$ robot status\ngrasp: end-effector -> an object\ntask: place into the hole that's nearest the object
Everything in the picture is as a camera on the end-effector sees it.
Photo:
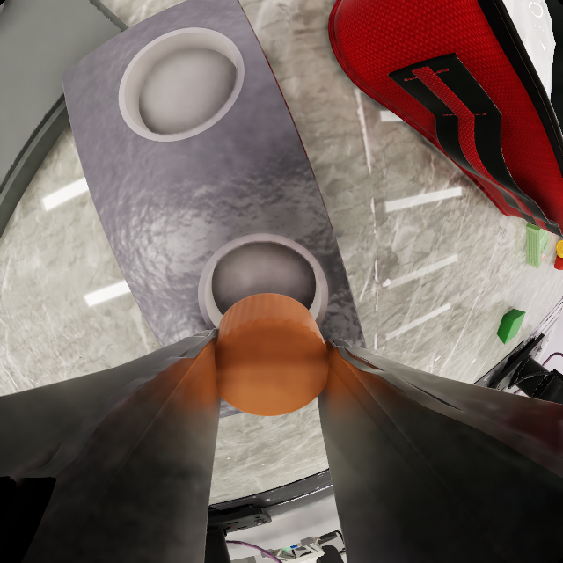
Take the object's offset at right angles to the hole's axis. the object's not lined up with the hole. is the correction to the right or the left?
to the left
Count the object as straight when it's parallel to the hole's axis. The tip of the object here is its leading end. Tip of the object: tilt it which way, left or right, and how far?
3° to the right
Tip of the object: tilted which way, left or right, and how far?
3° to the left
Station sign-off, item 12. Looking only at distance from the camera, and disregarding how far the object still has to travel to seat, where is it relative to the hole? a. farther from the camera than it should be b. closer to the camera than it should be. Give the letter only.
a
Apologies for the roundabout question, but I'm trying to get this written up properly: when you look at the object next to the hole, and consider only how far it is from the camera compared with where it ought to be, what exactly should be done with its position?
Move it closer to the camera
